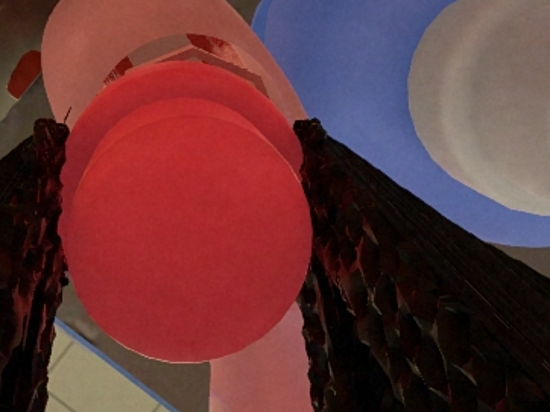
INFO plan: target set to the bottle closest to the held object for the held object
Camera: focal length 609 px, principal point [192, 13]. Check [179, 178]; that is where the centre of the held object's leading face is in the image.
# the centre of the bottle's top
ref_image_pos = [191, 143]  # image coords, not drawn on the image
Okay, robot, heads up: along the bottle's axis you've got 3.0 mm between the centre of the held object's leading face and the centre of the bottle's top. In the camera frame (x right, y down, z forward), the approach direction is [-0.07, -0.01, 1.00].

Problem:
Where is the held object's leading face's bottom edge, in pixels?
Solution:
[180, 296]
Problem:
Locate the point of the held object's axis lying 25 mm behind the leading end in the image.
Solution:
[190, 235]
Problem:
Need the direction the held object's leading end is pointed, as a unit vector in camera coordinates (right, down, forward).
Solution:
[-0.07, 0.01, 1.00]
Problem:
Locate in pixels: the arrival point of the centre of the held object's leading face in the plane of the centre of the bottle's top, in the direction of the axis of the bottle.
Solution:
[178, 172]
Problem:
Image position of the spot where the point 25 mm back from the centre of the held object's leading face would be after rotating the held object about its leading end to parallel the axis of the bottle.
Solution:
[191, 238]
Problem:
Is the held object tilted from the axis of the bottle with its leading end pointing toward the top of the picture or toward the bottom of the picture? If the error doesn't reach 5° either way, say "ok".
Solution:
ok
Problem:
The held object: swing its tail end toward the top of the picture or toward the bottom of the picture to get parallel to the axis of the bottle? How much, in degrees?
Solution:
Down, 1°
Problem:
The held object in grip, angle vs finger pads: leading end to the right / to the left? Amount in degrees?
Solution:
0°
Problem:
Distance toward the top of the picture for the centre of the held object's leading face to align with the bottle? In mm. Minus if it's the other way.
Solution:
4.7
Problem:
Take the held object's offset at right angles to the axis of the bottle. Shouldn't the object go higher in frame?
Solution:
Yes
